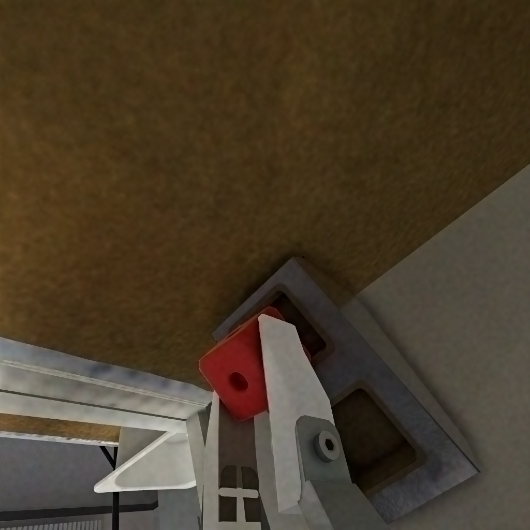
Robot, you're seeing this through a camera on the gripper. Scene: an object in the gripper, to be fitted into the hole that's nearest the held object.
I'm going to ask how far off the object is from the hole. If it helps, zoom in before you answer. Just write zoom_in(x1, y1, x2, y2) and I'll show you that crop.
zoom_in(190, 250, 370, 430)
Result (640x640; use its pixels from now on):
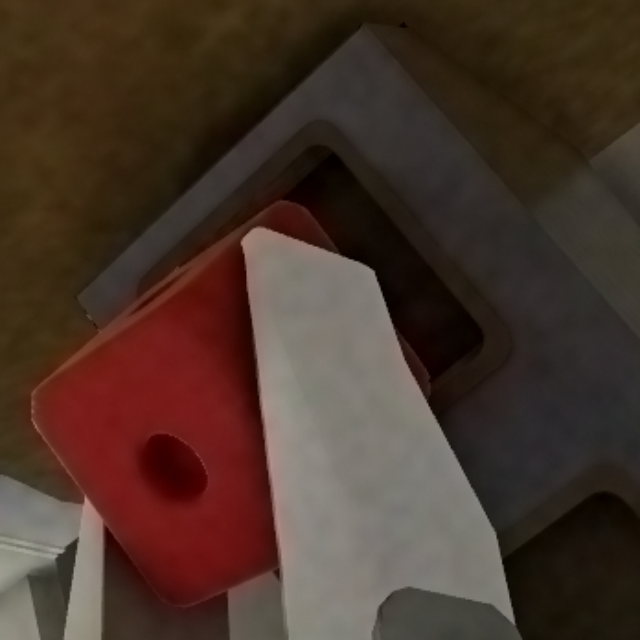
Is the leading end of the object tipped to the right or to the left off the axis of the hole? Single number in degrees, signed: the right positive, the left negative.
5
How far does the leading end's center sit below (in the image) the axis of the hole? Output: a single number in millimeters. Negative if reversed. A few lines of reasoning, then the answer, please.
Leading end at (289, 332), hole at (311, 316)
Gap along the axis ≈ 10.1 mm
Pushed straight in, it lands at (312, 317)
Its miss has a component of 1.0 px toward the bottom of the picture
Scale that way ≈ 6.55 px/mm
Offset = 1.0 / 6.55 = 0.2 mm
Answer: 0.2
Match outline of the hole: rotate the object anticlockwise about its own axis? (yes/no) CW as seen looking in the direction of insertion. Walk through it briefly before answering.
Across its leading end, its midline runs from (221, 240) to (357, 424)
Matched to the hole, that would run from (212, 248) to (367, 418)
So it's rolled about 8° clockwise
Answer: Yes
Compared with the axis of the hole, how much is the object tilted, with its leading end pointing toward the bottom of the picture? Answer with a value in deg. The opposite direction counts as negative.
-17
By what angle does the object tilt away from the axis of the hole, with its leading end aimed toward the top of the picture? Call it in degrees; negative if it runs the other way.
17
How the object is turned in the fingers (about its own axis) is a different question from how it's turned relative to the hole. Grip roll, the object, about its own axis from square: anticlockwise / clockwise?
Clockwise
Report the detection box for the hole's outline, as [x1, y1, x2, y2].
[149, 134, 494, 497]
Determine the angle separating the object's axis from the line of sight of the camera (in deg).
40
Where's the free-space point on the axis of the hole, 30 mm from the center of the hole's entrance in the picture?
(233, 365)
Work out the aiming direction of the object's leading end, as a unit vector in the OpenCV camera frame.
[0.44, -0.27, 0.86]
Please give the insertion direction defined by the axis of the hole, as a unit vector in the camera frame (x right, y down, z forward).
[0.37, 0.01, 0.93]
